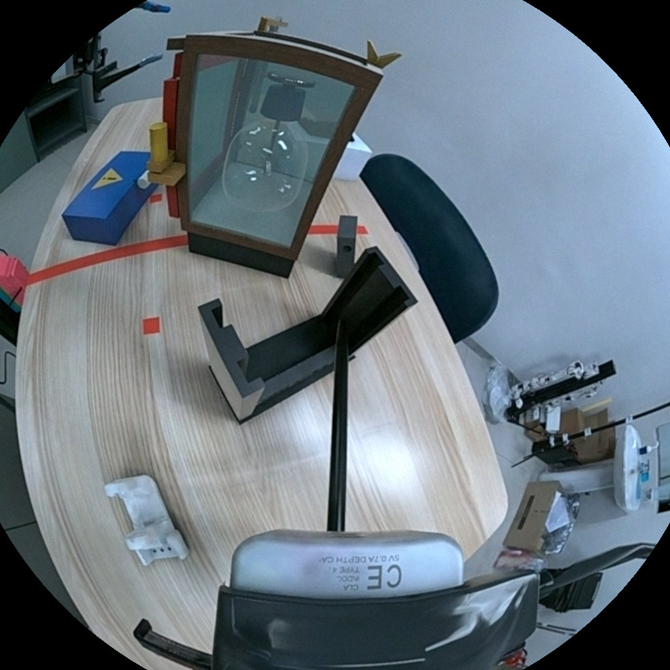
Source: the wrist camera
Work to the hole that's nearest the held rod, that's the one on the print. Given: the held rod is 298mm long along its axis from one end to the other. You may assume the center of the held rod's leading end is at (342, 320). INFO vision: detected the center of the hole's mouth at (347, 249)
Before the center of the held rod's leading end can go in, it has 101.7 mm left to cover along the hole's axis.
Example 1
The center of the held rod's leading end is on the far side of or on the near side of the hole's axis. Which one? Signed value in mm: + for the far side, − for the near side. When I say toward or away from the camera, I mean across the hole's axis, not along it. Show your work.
Leading end at (342, 320), hole at (347, 249)
Gap along the axis ≈ 101.7 mm
Pushed straight in, it lands at (350, 245)
Its miss has a component of 3.7 px to the near side
Scale that way ≈ 0.61 px/mm
Offset = 3.7 / 0.61 = 6.1 mm
Final answer: -6.1
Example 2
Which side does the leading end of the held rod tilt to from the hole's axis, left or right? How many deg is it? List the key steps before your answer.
Leading end at (342, 320)
50 mm back along its center line: (341, 364)
If it were straight, that would be at (337, 370)
The difference has a component of 3.3 px right
At about 1.19 px/mm, that's 3.3 / 1.19 = 2.8 mm
Its rear end leans asin(2.8 / 50) = 3° that way, so its leading end points left
Final answer: Left, 3°
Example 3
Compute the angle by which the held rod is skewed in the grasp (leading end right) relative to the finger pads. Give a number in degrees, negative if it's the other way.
0
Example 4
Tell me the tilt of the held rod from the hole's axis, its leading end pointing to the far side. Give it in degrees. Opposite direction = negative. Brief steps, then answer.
If it were straight, the held rod would be seen about 60° from end-on
It's seen about 46° from end-on
Its rear end leans 60 - 46 = 14° to the near side, so its leading end points to the far side
Final answer: +14
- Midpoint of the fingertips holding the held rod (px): (334, 550)
